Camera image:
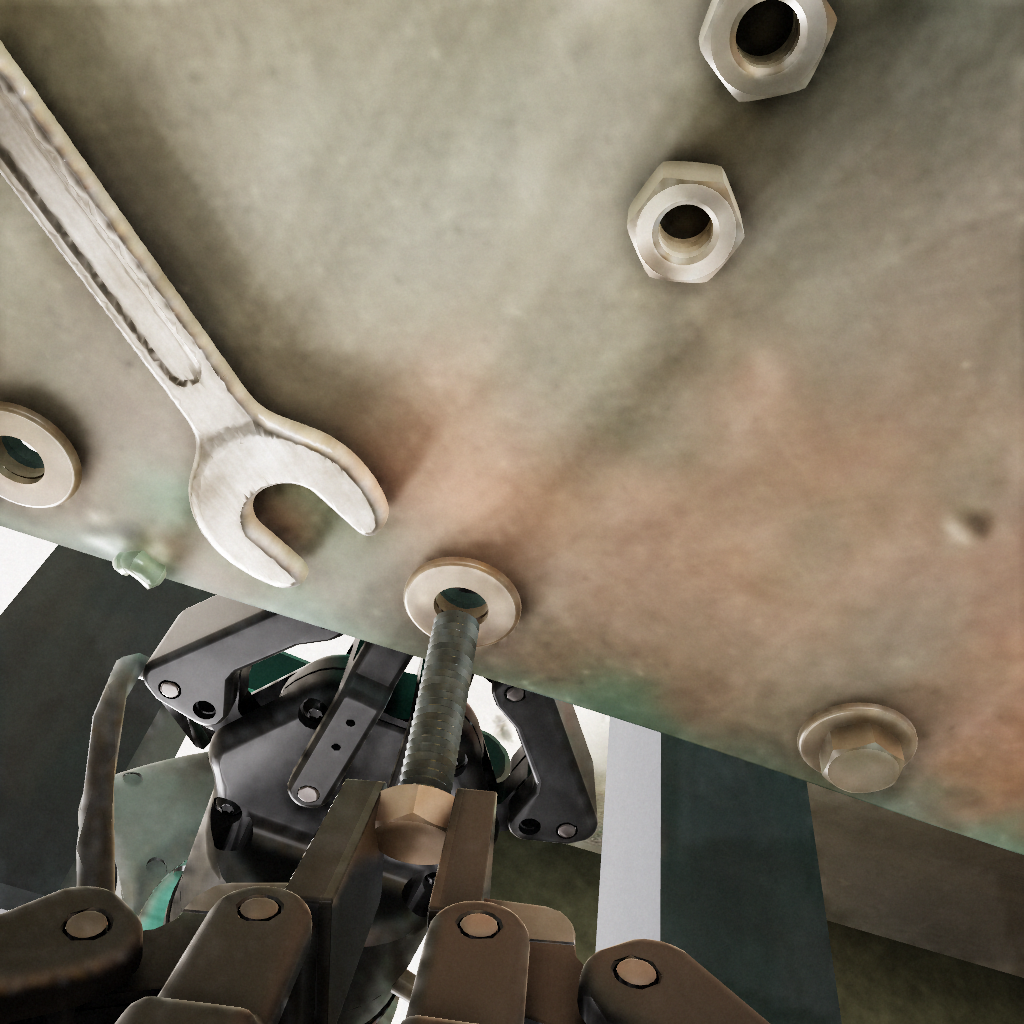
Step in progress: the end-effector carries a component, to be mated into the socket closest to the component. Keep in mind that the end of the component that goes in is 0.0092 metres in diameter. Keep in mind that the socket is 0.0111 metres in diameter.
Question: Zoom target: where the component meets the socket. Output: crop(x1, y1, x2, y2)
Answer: crop(310, 520, 560, 770)
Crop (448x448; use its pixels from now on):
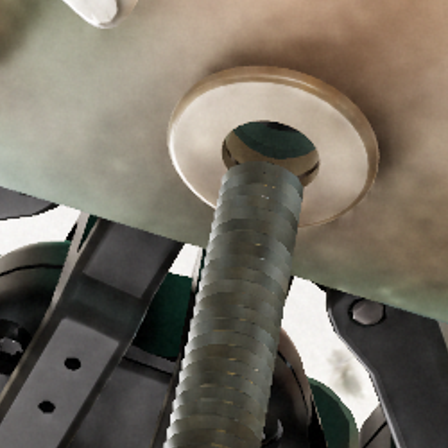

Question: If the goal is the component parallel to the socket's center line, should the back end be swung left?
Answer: yes

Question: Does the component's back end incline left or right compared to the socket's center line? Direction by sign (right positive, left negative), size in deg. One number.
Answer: 2.7

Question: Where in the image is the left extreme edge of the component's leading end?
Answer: [222, 174]

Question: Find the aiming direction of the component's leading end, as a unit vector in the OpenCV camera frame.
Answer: [0.10, -0.67, 0.73]

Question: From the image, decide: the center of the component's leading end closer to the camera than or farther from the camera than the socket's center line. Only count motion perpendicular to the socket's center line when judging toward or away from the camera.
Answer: closer

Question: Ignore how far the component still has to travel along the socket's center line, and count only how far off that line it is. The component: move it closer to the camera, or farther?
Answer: Farther

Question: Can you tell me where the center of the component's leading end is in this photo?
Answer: [263, 183]

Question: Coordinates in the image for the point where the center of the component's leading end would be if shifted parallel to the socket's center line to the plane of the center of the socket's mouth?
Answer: [271, 152]

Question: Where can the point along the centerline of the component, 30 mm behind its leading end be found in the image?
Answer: [217, 420]

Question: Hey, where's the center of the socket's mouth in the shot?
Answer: [270, 156]

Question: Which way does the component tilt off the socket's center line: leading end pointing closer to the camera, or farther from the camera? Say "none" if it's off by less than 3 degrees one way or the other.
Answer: closer

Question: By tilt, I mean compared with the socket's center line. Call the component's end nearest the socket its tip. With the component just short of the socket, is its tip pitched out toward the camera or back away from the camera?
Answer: Out toward the camera
